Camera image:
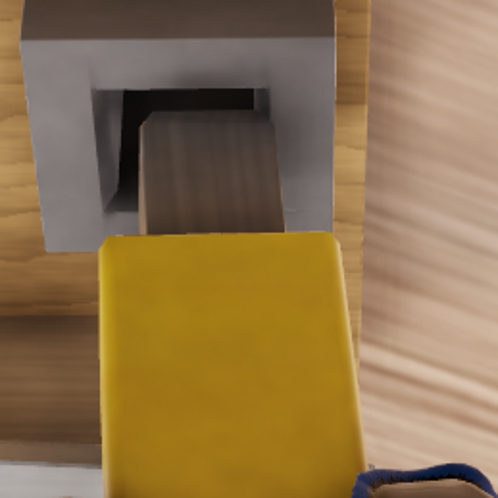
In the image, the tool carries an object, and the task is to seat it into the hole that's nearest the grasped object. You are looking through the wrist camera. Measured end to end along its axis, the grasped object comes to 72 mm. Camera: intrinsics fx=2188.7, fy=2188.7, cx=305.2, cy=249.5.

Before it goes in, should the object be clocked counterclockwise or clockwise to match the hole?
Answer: counterclockwise
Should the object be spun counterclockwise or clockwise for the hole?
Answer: Counterclockwise
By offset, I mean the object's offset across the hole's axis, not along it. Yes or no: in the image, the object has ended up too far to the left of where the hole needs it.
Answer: No
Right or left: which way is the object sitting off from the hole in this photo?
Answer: right
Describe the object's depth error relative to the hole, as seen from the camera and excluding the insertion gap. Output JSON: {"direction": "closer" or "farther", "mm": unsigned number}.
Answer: {"direction": "closer", "mm": 2}
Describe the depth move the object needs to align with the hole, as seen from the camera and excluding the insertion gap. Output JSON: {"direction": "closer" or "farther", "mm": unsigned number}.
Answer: {"direction": "farther", "mm": 2}
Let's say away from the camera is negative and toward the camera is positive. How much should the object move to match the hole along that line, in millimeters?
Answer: -2 mm
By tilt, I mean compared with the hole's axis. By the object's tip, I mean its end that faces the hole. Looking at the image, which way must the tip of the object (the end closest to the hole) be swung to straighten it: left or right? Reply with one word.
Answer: right
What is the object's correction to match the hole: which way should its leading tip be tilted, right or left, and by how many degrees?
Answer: Right, 4.0 degrees
